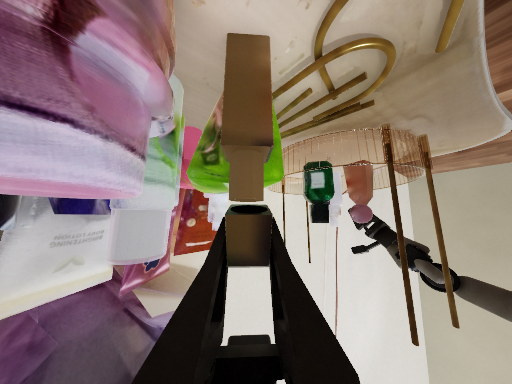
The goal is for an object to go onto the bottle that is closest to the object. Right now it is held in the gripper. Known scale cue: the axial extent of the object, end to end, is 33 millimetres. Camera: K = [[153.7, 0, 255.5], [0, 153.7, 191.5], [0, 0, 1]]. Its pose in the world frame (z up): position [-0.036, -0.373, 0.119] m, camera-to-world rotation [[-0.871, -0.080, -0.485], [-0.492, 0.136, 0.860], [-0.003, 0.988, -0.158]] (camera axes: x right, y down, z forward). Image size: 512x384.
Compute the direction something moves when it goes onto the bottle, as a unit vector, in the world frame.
[0.00, 0.00, -1.00]
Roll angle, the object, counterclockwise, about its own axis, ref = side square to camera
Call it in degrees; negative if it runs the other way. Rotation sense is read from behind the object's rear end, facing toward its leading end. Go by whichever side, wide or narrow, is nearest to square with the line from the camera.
0
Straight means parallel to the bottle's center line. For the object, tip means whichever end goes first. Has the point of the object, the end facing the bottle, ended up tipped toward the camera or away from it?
Toward the camera
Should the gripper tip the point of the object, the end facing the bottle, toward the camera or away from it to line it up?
Away from it
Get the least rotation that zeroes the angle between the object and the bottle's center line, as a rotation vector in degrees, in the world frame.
[14, 7, 0]
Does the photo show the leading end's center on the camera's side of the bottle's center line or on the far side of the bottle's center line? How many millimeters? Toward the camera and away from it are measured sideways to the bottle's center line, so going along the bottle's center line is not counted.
Hard to tell from this view: somewhere between 3.0 mm to the camera's side and 24.0 mm to the far side. A closer look or another angle would help.
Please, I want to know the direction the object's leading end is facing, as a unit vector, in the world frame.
[0.12, -0.24, -0.96]
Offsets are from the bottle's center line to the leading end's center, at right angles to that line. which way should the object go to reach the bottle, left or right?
left
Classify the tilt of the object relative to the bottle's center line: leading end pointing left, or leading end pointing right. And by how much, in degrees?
0°
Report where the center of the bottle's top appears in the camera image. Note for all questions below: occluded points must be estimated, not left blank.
(246, 200)
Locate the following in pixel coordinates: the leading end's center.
(249, 208)
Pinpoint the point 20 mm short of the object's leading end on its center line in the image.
(248, 237)
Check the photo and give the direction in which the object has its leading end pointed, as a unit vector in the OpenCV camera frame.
[0.02, -0.99, -0.11]
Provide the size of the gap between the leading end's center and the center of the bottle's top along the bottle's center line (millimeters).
5.2
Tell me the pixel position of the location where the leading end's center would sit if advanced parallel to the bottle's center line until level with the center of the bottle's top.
(249, 200)
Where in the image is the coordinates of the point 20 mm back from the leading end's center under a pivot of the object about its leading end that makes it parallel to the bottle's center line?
(248, 240)
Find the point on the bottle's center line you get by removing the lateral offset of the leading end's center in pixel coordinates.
(246, 208)
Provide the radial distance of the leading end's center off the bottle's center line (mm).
3.6
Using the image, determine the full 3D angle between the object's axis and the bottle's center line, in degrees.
16
